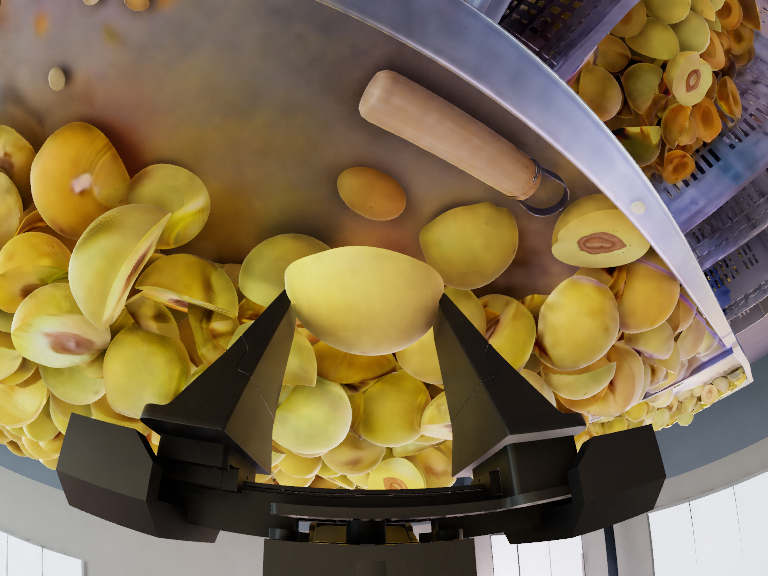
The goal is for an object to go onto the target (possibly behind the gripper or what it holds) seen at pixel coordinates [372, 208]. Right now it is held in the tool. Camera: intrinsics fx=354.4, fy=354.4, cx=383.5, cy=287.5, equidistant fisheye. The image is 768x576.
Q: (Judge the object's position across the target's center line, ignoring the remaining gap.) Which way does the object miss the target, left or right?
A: left
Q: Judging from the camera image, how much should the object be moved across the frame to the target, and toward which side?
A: 3.7 mm toward the right
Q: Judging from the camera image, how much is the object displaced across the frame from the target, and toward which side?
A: 3.7 mm toward the left
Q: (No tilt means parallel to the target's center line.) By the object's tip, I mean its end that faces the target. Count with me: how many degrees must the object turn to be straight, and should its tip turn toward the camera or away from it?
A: 11 degrees, away from the camera.
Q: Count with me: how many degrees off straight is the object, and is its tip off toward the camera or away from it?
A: 11 degrees, toward the camera.
